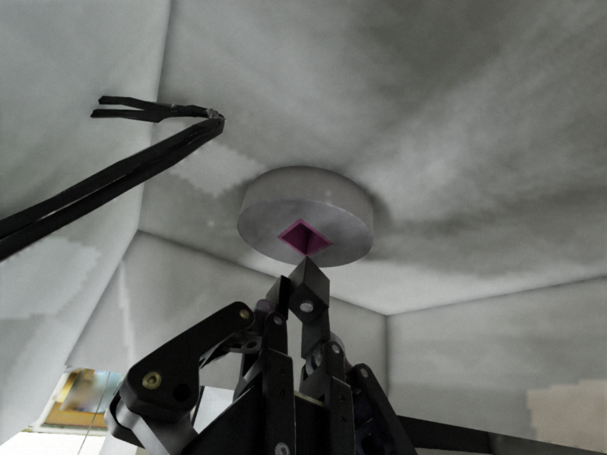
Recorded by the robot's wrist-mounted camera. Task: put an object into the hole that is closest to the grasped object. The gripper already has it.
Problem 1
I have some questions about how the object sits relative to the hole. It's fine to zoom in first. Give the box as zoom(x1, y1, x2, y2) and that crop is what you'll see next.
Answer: zoom(250, 210, 390, 350)
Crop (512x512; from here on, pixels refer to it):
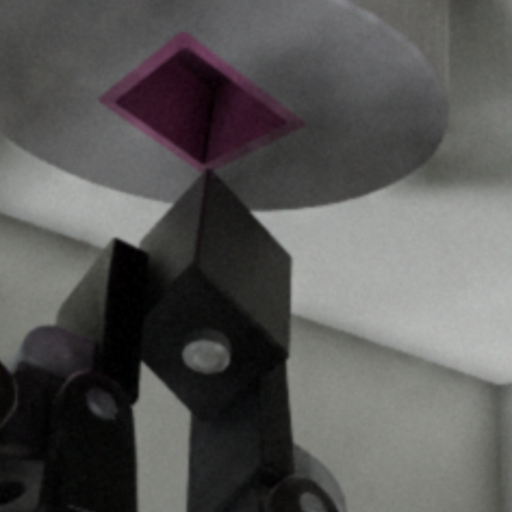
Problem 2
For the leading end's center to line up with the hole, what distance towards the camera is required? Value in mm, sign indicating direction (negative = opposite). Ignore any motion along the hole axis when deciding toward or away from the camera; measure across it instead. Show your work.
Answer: Leading end at [211, 248], hole at [195, 111]
Gap along the axis ≈ 15.4 mm
Pushed straight in, it lands at [221, 175]
Its miss has a component of 59.4 px further from the camera
Scale that way ≈ 2.38 px/mm
Offset = 59.4 / 2.38 = 25.0 mm
Answer: 25.0
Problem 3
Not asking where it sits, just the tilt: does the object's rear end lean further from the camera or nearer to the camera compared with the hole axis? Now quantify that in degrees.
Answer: Nearer, 26°
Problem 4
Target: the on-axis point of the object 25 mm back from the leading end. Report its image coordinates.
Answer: [198, 349]
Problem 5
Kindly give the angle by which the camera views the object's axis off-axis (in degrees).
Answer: 43°
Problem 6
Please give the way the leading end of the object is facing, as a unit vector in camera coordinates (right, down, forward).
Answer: [0.10, -0.53, 0.84]
